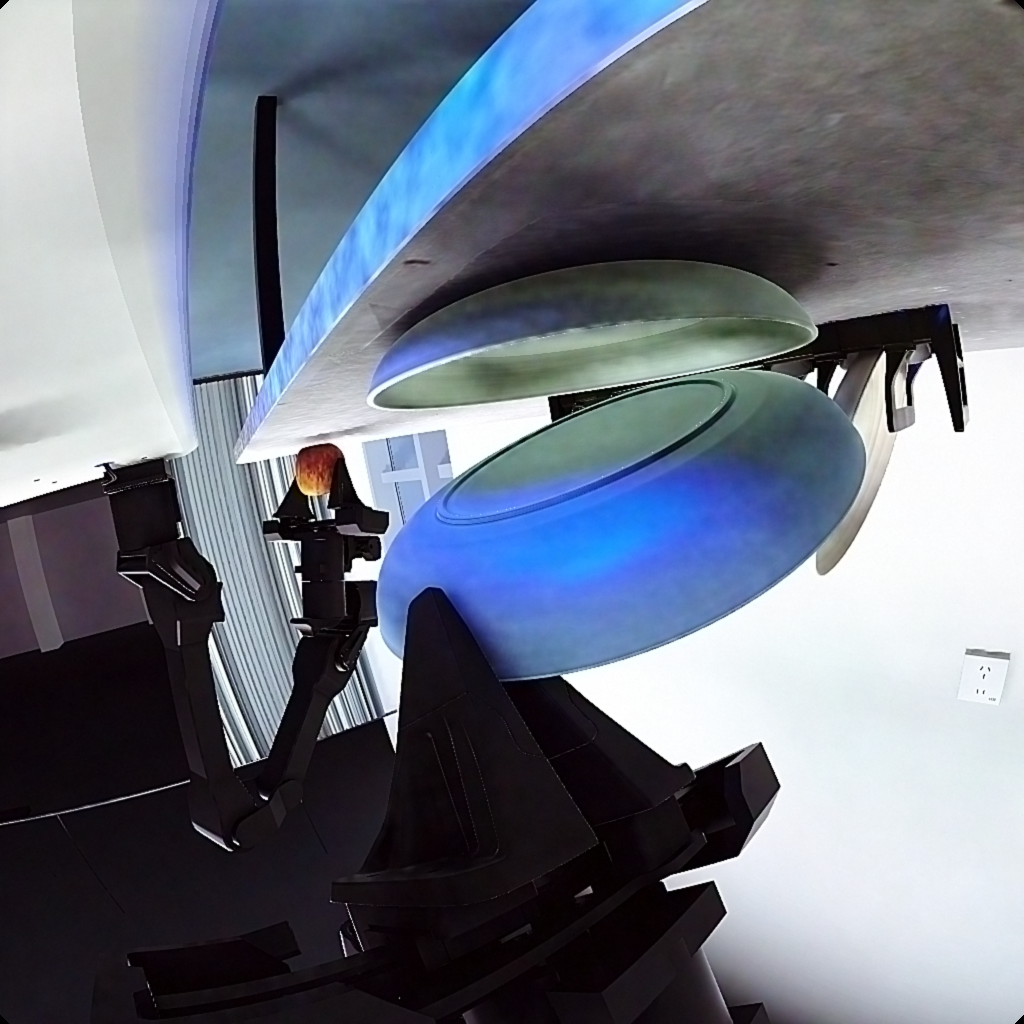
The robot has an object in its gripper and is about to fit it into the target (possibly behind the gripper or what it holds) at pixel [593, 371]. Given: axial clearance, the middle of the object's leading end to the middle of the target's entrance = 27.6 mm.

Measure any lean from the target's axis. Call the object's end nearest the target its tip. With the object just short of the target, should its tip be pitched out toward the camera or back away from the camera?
Back away from the camera
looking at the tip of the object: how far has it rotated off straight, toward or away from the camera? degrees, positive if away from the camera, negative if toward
-12°
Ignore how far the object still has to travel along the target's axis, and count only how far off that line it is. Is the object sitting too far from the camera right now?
No
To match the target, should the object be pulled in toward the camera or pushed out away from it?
Pushed out
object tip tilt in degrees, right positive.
-14
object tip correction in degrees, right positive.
14
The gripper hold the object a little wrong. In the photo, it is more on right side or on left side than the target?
Left side
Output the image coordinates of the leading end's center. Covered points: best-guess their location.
(579, 437)
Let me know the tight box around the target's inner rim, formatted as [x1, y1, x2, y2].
[372, 318, 811, 409]
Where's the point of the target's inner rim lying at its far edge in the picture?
(593, 389)
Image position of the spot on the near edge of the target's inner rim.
(594, 328)
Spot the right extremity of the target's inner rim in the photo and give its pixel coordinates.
(794, 348)
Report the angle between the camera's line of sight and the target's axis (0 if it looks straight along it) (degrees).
83 deg
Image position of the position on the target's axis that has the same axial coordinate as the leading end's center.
(603, 433)
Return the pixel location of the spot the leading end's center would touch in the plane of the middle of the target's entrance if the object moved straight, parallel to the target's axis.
(568, 365)
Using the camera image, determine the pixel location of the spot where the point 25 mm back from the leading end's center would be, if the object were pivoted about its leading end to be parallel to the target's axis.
(589, 502)
